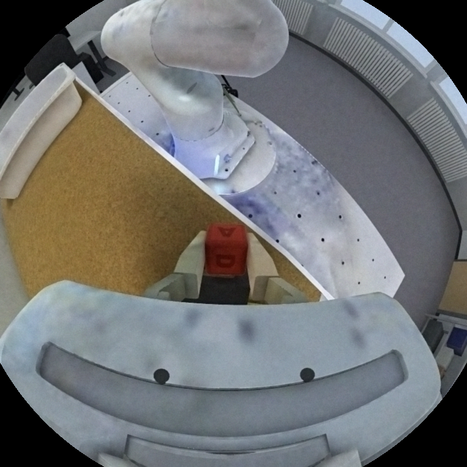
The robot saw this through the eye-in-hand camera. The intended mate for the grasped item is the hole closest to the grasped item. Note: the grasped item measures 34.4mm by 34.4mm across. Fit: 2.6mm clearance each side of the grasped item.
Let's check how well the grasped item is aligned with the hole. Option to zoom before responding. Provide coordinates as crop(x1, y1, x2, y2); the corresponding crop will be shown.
crop(150, 180, 280, 310)
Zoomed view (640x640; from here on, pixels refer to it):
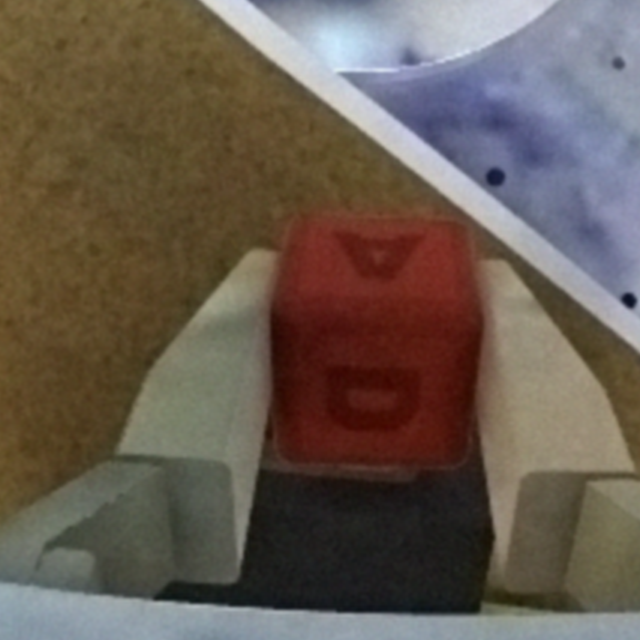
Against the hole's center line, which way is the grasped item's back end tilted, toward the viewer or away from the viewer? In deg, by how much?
toward, 10 degrees
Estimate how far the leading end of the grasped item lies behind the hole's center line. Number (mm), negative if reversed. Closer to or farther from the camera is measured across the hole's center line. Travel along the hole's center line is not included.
-18
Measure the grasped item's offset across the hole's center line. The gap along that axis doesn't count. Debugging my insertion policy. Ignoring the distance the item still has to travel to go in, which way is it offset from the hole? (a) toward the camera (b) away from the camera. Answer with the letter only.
a
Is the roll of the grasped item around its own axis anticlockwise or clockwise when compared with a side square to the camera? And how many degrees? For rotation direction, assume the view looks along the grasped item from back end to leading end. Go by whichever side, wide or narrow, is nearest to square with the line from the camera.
anticlockwise, 1 degree
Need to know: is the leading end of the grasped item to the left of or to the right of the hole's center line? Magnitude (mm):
right, 12 mm
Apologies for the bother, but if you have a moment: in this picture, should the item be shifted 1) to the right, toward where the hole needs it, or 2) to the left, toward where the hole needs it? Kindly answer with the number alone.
2
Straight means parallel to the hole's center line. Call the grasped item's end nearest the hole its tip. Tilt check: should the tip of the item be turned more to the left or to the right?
left
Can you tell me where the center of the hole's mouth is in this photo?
(310, 412)
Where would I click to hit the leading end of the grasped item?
(372, 412)
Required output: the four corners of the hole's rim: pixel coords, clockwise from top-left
(234, 360), (403, 378), (402, 473), (199, 452)
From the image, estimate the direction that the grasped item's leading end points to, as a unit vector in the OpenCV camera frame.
[-0.06, 0.86, 0.50]
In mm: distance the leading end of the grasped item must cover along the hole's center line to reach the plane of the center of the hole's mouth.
12 mm
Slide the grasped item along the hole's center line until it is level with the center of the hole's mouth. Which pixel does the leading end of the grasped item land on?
(366, 463)
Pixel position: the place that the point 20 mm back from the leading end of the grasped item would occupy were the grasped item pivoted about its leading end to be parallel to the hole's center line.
(381, 317)
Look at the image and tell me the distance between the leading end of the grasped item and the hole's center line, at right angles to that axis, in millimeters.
22 mm
